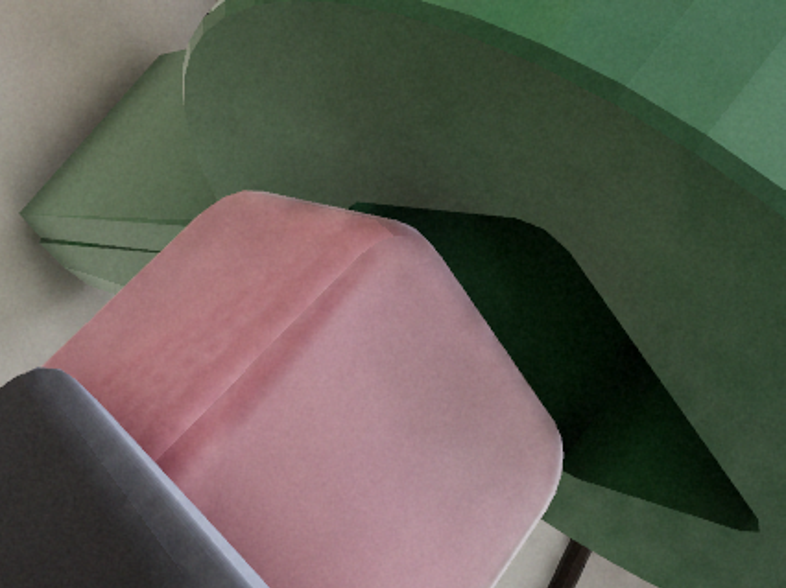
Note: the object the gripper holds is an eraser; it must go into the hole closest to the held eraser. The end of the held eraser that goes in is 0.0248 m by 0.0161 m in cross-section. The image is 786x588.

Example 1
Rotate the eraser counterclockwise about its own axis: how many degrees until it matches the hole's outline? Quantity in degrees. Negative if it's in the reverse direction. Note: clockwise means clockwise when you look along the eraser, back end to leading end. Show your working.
Across its leading end, its midline runs from (325, 183) to (495, 408)
Matched to the hole, that would run from (317, 182) to (504, 411)
So it's rolled about 5° clockwise
Final answer: 5
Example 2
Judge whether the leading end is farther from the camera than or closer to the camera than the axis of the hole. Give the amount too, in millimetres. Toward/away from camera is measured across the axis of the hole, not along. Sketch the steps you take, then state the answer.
Leading end at (416, 304), hole at (551, 368)
Gap along the axis ≈ 3.7 mm
Pushed straight in, it lands at (454, 257)
Its miss has a component of 30.1 px closer to the camera
Scale that way ≈ 6.36 px/mm
Offset = 30.1 / 6.36 = 4.7 mm
Final answer: 4.7 mm closer
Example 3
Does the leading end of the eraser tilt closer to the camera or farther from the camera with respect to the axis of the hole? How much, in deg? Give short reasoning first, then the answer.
Leading end at (416, 304)
10 mm back along its center line: (308, 436)
If it were straight, that would be at (309, 436)
The difference has a component of 0.5 px farther from the camera
At about 4.08 px/mm, that's 0.5 / 4.08 = 0.1 mm
Its back end leans asin(0.1 / 10) = 1° that way, so its leading end points closer to the camera
Final answer: 1 degree closer
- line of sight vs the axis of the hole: 69 degrees
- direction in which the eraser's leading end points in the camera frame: [0.63, -0.76, 0.16]
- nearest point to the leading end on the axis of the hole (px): (515, 413)
